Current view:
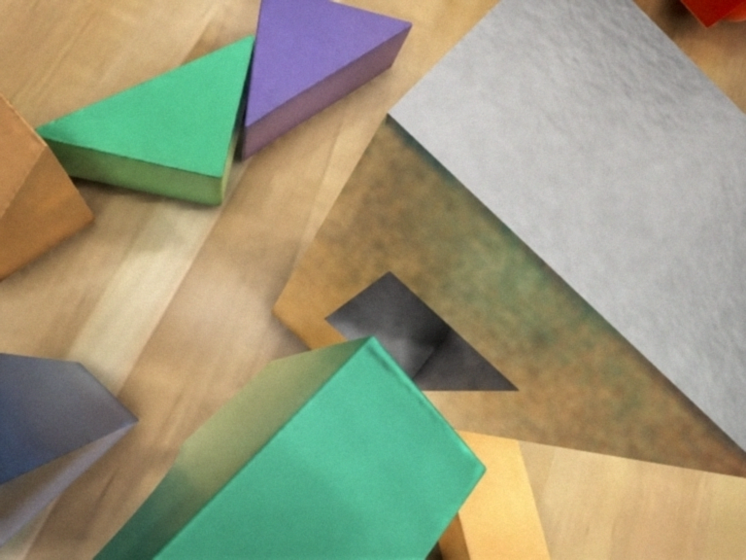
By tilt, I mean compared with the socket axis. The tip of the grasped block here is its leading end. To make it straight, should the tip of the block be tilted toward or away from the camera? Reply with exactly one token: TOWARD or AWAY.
TOWARD
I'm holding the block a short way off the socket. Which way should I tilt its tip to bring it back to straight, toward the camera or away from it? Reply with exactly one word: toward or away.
toward
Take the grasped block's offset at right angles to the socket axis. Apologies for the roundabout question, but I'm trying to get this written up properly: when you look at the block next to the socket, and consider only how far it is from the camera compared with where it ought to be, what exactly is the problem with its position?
It's too close to the camera
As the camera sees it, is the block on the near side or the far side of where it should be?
the near side
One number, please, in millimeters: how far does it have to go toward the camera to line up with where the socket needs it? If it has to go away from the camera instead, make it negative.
-8.5 mm
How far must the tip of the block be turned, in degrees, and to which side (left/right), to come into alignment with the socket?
3.8 degrees, left
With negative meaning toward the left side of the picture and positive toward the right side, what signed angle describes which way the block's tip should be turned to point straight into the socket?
-3.8°
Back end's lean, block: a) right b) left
b
